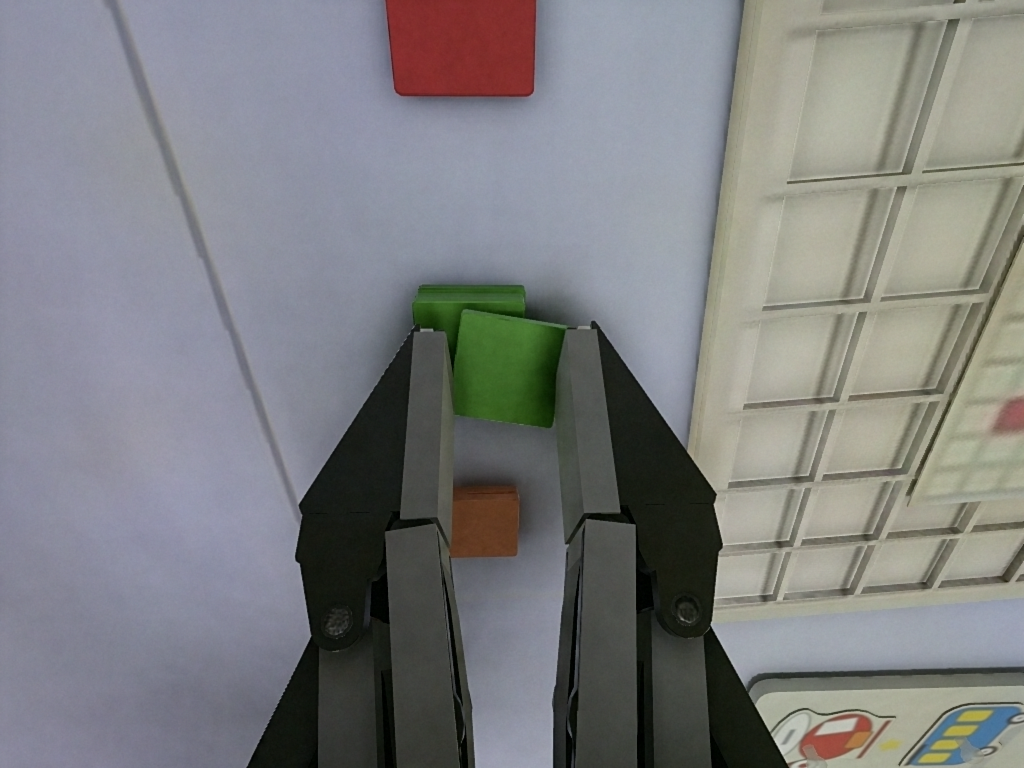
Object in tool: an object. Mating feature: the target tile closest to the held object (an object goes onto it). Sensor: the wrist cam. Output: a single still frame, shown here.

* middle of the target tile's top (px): [469, 351]
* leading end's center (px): [508, 369]
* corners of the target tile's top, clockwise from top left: [410, 301], [525, 301], [522, 396], [419, 397]
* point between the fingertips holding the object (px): [505, 368]
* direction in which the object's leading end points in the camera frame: [-0.04, -0.43, 0.90]
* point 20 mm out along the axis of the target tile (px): [467, 397]
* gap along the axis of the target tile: 0.0047 m
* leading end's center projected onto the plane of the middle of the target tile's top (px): [508, 359]
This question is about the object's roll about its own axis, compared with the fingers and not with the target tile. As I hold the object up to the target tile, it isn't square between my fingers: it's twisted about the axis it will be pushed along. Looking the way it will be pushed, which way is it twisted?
Clockwise
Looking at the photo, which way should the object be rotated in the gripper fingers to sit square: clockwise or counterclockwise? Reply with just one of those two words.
counterclockwise
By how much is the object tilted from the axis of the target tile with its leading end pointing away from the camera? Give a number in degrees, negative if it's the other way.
6
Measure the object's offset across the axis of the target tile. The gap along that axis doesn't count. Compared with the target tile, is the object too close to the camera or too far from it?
Too far
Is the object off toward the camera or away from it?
away
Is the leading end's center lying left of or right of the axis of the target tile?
right
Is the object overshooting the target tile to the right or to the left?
right
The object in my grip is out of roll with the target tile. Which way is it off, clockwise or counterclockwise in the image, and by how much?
Clockwise, by 9°.
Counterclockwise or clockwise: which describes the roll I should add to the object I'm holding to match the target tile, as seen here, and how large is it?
Counterclockwise, 9°.
